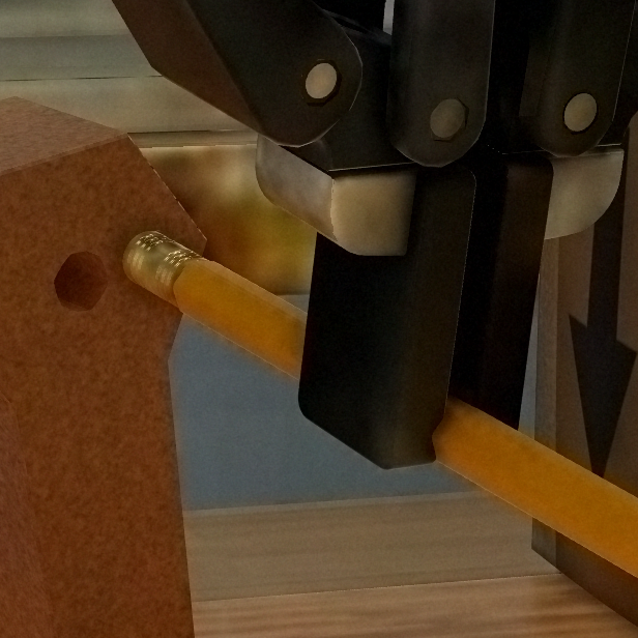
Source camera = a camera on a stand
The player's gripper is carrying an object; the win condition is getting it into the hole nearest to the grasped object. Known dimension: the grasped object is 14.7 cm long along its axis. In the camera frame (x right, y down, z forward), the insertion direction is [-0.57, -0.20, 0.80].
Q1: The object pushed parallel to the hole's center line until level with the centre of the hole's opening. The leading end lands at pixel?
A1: (81, 231)
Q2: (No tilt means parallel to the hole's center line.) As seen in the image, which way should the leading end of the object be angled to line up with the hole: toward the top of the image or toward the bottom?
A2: bottom
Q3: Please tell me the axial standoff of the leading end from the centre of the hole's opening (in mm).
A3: 16
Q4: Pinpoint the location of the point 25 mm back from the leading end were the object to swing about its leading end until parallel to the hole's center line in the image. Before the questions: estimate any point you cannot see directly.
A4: (253, 295)
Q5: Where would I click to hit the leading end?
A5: (146, 255)
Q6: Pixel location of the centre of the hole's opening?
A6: (81, 281)
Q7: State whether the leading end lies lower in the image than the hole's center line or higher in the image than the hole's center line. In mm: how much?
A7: 6 mm higher
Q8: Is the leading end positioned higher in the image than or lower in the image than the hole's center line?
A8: Higher
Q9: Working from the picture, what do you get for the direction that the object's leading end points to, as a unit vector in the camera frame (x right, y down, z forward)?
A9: [-0.53, -0.29, 0.80]
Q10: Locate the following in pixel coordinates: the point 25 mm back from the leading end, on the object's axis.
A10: (246, 312)
